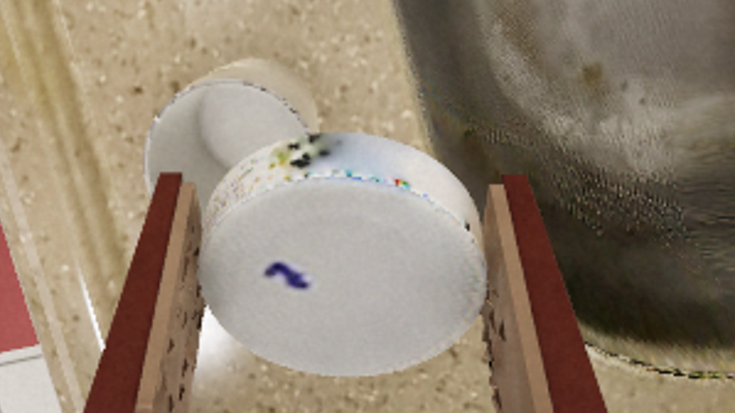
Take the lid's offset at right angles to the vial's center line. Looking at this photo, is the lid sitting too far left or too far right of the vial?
It's sitting too far right.
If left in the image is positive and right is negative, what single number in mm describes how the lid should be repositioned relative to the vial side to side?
+23.0 mm
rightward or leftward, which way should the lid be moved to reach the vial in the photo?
leftward
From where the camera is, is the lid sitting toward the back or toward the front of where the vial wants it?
front
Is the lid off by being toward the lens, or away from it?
Toward the lens, 10.3 mm.
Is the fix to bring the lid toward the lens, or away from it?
Away from the lens, 10.3 mm.
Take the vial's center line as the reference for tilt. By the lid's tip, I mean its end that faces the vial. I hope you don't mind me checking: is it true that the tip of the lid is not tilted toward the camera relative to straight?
No
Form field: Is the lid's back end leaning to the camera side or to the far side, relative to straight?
The back end leans 24° to the far side.
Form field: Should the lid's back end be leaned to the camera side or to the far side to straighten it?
The back end should be leaned 24° to the camera side.
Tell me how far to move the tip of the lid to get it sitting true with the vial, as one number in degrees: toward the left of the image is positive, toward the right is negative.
-8°
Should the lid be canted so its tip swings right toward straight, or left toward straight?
Right
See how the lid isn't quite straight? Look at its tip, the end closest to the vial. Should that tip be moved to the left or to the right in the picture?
Right
